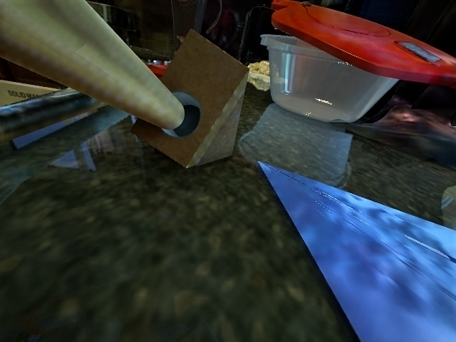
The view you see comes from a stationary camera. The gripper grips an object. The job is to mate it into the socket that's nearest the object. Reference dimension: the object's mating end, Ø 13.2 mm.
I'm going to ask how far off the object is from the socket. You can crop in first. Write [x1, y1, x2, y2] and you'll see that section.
[70, 10, 240, 180]
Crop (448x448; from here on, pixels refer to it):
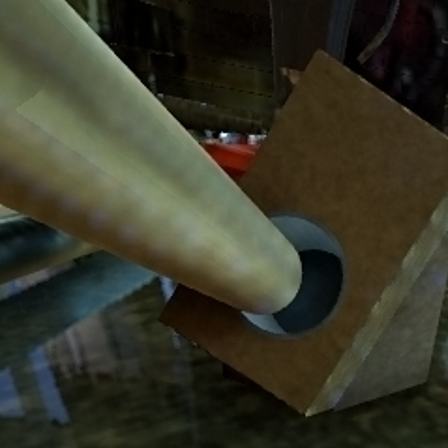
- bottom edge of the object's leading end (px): (264, 316)
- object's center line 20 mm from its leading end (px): (206, 236)
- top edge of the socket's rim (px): (284, 216)
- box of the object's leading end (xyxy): [222, 232, 304, 316]
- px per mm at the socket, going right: 6.1
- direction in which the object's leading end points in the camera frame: [0.02, -0.08, 1.00]
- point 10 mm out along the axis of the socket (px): (265, 261)
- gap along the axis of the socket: 2 mm
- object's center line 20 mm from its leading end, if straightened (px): (207, 238)
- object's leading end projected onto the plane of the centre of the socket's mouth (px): (267, 276)
